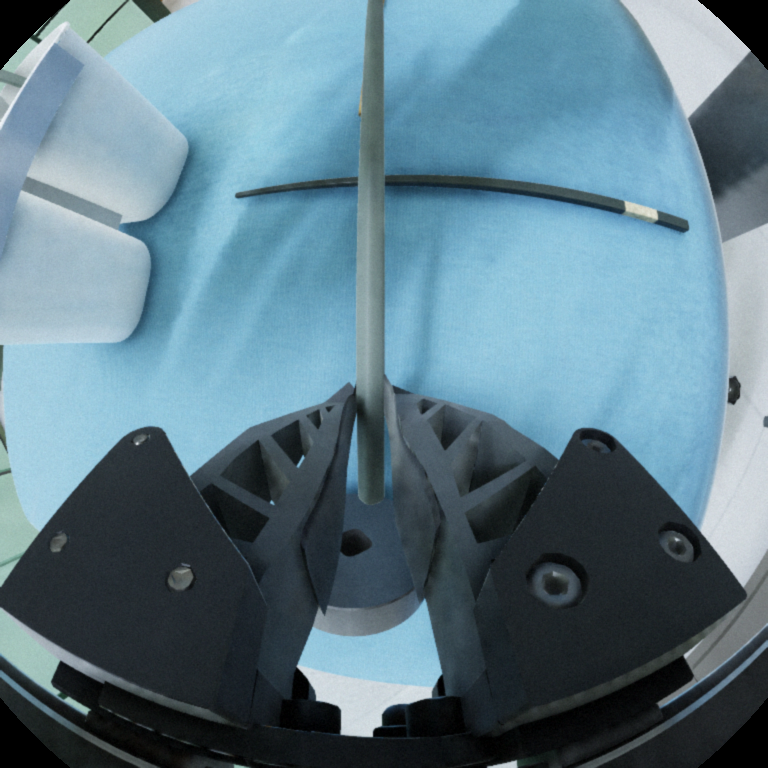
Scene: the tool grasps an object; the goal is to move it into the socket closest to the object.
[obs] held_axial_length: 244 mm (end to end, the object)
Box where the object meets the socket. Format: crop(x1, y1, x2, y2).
crop(260, 410, 460, 610)
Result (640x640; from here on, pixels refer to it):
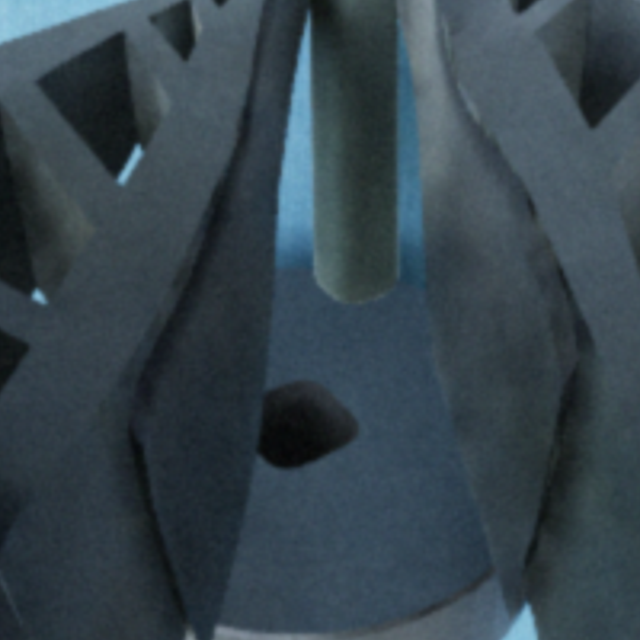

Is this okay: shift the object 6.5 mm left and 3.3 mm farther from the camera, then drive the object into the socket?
Not yet. Tilt the object's tail end 9 degrees closer to the camera, pivoting on its leading end. Then make that move, and slide it straight in.

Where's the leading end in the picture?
[356, 289]

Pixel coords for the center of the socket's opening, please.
[295, 422]

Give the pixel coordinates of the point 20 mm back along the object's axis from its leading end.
[354, 96]

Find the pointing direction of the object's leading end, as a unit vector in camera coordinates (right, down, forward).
[0.00, 0.98, 0.19]

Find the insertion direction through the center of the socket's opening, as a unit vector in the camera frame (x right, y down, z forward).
[-0.02, 0.94, 0.34]

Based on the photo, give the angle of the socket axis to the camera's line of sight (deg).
43 degrees

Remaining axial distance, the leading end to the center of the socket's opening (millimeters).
22.4 mm

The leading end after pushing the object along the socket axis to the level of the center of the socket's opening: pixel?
[356, 443]

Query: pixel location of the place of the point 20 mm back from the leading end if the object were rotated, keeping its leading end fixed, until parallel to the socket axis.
[357, 112]
